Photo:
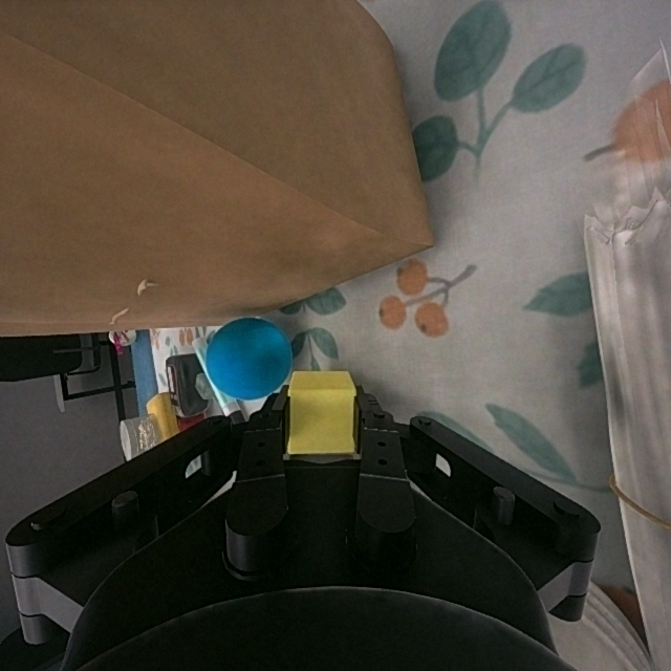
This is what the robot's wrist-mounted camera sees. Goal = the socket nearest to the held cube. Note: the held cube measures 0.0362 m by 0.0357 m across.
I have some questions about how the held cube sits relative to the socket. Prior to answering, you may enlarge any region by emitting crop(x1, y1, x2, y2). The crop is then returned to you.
crop(230, 360, 410, 540)
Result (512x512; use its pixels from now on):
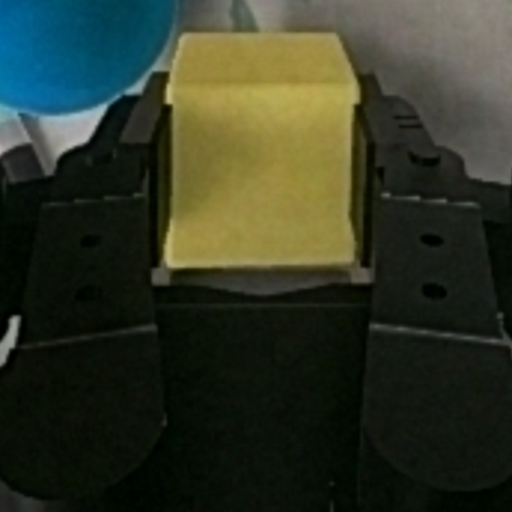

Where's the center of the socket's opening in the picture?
[259, 329]

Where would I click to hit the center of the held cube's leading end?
[259, 218]

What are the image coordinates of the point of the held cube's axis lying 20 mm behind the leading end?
[260, 129]

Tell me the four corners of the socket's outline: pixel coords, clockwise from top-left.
[171, 269], [349, 269], [373, 408], [140, 410]

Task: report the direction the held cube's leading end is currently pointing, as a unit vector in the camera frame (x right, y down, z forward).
[-0.02, 0.99, 0.14]

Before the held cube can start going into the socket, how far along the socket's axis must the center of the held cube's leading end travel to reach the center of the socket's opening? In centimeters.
1.30 cm

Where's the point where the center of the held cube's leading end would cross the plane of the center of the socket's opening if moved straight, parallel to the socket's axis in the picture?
[258, 275]

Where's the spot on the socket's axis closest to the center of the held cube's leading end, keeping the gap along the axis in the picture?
[261, 267]

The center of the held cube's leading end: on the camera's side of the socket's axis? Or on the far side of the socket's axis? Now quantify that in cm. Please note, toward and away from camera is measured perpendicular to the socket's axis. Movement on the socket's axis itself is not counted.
1.70 cm to the far side

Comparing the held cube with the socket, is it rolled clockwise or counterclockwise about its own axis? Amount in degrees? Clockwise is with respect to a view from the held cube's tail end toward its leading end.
2 degrees counterclockwise

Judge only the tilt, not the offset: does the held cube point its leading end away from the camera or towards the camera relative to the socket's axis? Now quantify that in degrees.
0 degrees

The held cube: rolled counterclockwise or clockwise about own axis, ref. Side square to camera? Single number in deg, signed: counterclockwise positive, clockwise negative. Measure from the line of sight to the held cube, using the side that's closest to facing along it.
2
